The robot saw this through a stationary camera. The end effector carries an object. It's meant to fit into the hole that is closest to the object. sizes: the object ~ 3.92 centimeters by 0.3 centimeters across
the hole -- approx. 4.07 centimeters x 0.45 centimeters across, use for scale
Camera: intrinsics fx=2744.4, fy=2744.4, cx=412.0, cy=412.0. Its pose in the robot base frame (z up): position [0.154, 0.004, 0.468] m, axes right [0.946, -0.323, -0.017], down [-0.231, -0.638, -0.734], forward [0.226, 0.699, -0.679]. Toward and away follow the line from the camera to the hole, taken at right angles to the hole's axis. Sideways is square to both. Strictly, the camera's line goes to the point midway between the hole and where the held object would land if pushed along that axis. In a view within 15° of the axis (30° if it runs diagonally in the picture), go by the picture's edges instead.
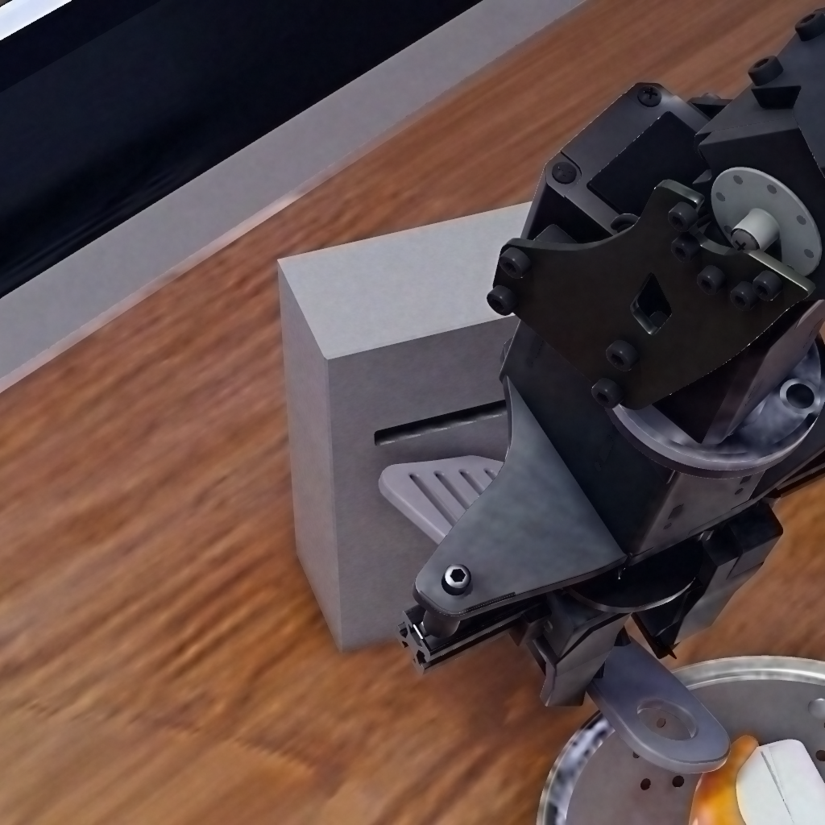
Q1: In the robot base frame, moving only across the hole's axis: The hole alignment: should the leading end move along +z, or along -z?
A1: +z
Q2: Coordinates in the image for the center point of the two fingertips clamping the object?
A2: [585, 628]
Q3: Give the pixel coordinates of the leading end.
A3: [435, 461]
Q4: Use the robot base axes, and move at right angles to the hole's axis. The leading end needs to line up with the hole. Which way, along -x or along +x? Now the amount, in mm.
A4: +x, 7.6 mm
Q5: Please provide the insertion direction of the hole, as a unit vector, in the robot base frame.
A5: [0.00, 1.00, 0.00]
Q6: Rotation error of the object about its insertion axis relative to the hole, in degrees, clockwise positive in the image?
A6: +24
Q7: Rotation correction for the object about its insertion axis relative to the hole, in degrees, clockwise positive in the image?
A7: -24
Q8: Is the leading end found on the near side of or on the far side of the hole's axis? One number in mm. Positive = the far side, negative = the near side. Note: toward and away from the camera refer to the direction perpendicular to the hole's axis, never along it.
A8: +5.5
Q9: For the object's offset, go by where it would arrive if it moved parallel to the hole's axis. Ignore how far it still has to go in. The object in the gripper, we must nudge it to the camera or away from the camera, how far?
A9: To the camera, 5.5 mm.
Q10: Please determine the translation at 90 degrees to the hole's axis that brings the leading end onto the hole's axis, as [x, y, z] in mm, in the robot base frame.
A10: [7.6, 0.0, 8.4]
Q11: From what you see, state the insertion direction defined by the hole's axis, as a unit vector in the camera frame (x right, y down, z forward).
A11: [-0.32, -0.64, 0.70]
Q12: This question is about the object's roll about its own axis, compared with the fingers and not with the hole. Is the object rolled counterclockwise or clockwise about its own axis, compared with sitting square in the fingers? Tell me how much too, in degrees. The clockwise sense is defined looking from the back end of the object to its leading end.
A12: clockwise, 25 deg
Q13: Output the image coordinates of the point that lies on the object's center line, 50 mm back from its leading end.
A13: [562, 606]
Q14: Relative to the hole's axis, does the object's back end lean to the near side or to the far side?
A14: far side
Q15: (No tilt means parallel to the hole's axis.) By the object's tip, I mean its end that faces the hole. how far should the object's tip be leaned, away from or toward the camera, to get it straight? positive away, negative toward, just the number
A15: +5°
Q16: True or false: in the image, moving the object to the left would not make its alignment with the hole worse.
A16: False
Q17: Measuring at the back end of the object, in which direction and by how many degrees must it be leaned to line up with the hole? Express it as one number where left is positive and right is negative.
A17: +11°
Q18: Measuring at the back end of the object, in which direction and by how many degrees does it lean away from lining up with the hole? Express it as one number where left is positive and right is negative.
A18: -11°
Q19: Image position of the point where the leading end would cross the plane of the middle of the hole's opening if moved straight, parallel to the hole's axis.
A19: [430, 453]
